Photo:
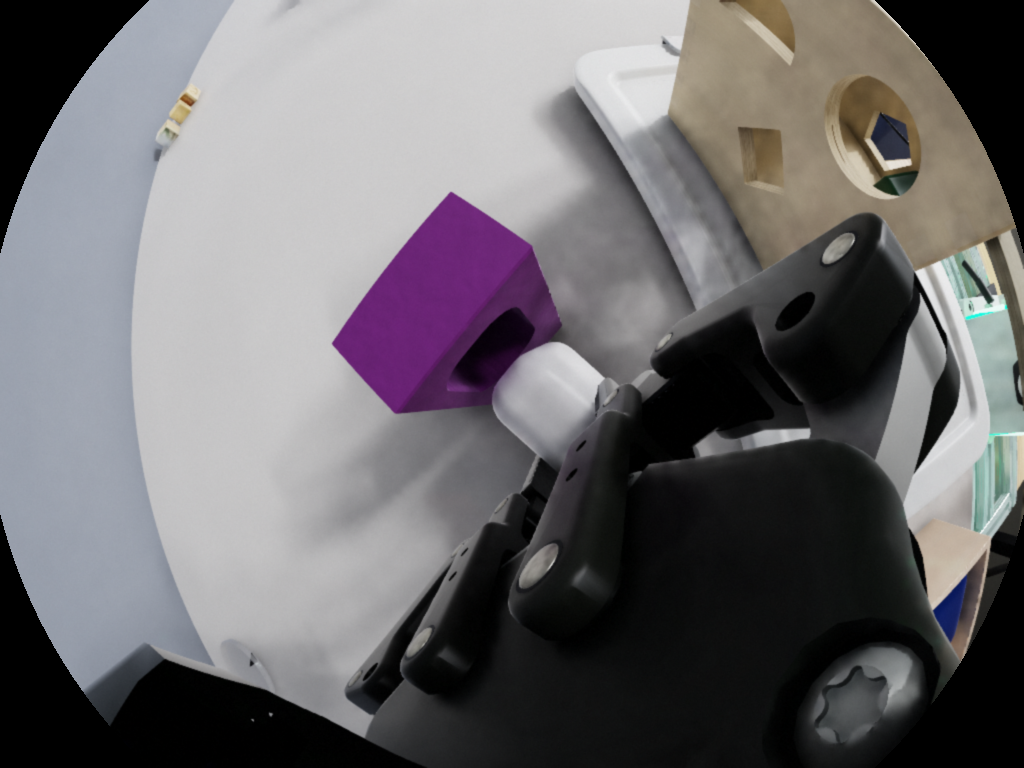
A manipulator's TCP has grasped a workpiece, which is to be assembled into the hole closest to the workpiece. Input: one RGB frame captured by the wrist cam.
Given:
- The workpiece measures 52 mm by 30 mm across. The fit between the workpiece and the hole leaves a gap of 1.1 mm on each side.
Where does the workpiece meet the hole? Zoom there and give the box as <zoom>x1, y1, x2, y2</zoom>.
<zoom>420, 270, 630, 480</zoom>
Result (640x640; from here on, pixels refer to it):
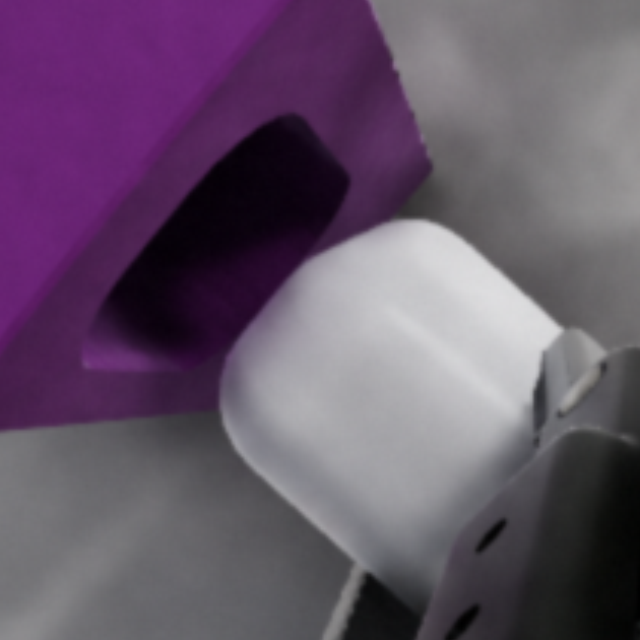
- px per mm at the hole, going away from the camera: 2.3
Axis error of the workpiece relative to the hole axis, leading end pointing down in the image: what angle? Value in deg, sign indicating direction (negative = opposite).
-1
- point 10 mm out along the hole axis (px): x=302, y=319
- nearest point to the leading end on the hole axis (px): x=261, y=284
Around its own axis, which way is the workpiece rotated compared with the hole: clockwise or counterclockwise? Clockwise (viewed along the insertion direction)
counterclockwise
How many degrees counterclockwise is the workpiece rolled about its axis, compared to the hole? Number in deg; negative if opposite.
13
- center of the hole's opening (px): x=234, y=261
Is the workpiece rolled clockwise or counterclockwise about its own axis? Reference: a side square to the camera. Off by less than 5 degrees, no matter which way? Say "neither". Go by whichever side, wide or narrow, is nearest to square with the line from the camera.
counterclockwise
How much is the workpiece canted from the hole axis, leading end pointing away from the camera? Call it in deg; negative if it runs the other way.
-5
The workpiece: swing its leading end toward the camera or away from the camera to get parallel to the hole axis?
away
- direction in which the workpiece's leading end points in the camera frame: [-0.74, -0.67, 0.08]
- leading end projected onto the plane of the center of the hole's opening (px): x=278, y=263
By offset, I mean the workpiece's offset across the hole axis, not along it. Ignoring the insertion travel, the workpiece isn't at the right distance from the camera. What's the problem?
It's too far from the camera.
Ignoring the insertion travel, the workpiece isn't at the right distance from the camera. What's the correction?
Bring it closer to the camera.
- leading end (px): x=302, y=284
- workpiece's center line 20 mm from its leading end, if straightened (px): x=423, y=389
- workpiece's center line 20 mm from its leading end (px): x=421, y=391
